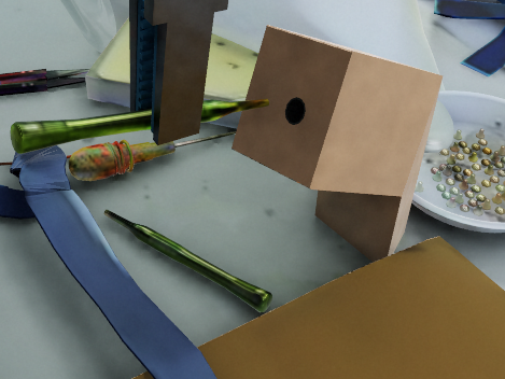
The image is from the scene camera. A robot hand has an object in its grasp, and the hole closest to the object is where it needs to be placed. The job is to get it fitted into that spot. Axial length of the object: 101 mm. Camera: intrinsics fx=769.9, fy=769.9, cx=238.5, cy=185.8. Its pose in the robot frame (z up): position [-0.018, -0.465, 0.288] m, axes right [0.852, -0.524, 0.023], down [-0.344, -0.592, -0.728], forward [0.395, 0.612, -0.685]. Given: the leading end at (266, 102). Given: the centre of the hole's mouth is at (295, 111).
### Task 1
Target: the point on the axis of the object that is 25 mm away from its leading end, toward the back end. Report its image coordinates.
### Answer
(213, 110)

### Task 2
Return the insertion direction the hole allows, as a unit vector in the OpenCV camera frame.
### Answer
[0.73, 0.05, 0.68]

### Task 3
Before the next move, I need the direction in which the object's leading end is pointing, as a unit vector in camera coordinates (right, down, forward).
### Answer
[0.82, -0.18, 0.54]

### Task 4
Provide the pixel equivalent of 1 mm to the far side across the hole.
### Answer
1.8

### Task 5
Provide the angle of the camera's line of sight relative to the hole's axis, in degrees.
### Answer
44

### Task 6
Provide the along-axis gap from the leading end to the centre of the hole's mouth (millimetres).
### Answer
14.2

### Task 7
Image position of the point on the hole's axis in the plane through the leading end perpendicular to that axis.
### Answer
(270, 106)

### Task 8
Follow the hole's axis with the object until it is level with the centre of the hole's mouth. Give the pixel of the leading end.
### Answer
(291, 106)

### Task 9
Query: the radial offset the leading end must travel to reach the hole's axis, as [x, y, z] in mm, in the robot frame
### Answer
[-0.1, -2.8, -0.2]

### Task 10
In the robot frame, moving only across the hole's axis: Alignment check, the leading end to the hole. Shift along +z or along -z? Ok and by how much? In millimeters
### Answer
0.2 mm -z

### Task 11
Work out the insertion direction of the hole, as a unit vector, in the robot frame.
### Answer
[0.87, 0.00, -0.49]

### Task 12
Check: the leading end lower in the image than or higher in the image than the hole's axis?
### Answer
higher

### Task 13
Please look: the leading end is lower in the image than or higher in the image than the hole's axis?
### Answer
higher

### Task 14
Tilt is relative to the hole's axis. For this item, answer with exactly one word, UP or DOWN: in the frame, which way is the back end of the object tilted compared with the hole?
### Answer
DOWN

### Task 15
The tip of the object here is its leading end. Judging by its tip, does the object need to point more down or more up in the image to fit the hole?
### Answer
down

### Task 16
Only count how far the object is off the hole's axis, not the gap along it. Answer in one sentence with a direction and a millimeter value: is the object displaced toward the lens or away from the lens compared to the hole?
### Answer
It is displaced 2.4 mm away from the lens.

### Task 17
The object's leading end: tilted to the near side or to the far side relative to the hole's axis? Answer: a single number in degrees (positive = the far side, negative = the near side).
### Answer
-7

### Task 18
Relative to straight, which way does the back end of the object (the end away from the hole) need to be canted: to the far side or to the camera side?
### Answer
Camera side

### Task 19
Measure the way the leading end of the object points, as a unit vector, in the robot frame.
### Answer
[0.97, 0.01, -0.23]
